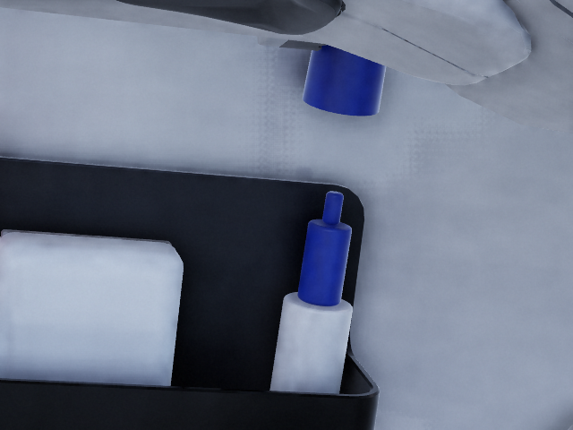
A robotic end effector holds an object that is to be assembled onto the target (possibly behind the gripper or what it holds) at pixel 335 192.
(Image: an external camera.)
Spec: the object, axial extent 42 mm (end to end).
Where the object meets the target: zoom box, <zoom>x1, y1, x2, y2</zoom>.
<zoom>260, 20, 470, 230</zoom>
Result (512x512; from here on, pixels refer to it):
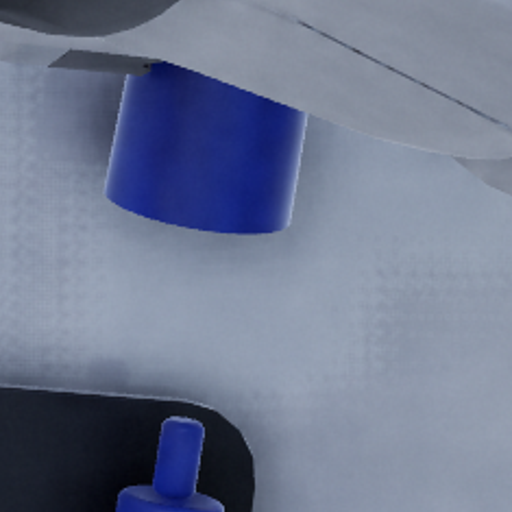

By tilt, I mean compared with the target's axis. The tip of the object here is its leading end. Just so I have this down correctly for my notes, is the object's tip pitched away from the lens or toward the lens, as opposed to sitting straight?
Away

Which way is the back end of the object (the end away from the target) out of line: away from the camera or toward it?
Toward it

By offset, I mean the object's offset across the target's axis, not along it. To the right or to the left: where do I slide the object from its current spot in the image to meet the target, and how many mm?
To the right, 1.6 mm
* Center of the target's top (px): x=184, y=420
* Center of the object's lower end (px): x=196, y=205
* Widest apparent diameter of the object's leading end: 189 px
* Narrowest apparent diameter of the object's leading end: 46 px
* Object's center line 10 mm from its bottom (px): x=214, y=109
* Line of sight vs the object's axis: 76°
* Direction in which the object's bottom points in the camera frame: [-0.16, 0.93, 0.32]
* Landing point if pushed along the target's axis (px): x=168, y=418
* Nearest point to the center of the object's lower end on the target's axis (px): x=212, y=207
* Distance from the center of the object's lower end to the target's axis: 1.7 mm
